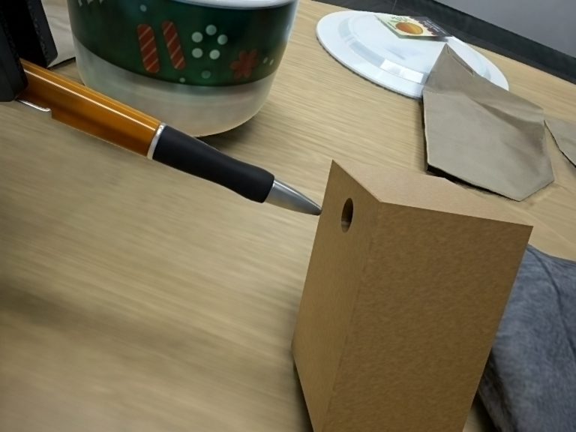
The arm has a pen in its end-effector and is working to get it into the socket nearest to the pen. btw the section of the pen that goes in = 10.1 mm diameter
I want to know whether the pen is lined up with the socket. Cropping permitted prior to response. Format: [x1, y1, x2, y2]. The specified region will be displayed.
[180, 110, 390, 320]
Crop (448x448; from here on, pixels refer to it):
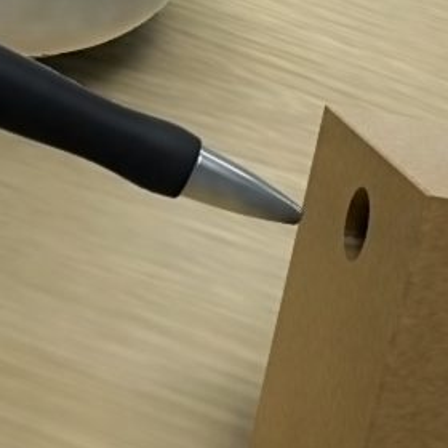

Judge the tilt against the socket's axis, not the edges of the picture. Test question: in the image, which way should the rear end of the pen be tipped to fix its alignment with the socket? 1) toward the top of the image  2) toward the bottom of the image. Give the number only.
2

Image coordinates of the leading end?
(300, 217)

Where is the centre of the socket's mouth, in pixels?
(356, 224)

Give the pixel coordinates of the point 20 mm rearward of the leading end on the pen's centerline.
(172, 162)

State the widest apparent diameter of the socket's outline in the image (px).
76

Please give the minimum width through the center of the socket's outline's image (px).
23

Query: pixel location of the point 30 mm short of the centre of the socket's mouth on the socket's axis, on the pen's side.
(152, 193)

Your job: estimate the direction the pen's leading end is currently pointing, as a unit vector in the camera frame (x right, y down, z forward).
[0.90, 0.39, 0.19]

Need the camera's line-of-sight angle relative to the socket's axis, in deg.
73

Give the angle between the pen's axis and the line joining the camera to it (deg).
76

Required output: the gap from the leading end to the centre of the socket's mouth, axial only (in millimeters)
8.4

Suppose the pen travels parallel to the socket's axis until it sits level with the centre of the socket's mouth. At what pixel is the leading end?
(355, 225)
